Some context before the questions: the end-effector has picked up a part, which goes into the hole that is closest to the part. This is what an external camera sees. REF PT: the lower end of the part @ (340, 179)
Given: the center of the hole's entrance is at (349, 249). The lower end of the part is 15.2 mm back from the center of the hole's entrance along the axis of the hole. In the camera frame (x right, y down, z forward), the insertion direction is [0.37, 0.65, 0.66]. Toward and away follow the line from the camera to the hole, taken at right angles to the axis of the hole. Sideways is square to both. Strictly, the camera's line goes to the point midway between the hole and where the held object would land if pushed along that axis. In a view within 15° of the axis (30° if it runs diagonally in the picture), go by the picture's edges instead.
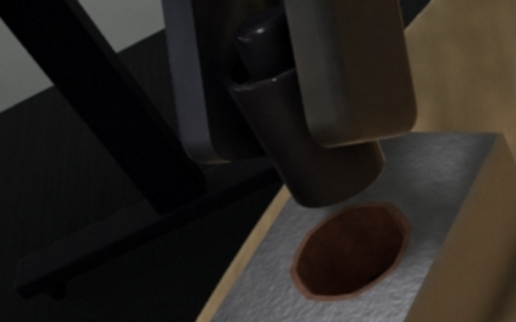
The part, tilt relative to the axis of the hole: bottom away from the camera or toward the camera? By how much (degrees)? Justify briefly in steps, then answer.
If it were straight, the part would be seen about 54° from end-on
It's seen about 64° from end-on
Its rear end leans 64 - 54 = 10° away from the camera, so its bottom points toward the camera
Final answer: 10° toward
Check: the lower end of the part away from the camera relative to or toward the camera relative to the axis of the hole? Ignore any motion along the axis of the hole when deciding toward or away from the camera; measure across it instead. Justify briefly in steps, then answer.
Bottom at (340, 179), hole at (349, 249)
Gap along the axis ≈ 15.2 mm
Pushed straight in, it lands at (378, 241)
Its miss has a component of 8.6 px toward the camera
Scale that way ≈ 3.76 px/mm
Offset = 8.6 / 3.76 = 2.3 mm
Final answer: toward
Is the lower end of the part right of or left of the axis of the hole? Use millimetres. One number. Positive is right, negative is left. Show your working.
Bottom at (340, 179), hole at (349, 249)
Gap along the axis ≈ 15.2 mm
Pushed straight in, it lands at (378, 241)
Its miss has a component of 28.1 px right
Scale that way ≈ 5.85 px/mm
Offset = 28.1 / 5.85 = 4.8 mm
Final answer: +4.8
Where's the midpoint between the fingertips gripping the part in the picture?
(305, 143)
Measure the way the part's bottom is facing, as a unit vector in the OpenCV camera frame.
[0.35, 0.78, 0.52]
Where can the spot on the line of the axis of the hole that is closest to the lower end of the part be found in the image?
(310, 188)
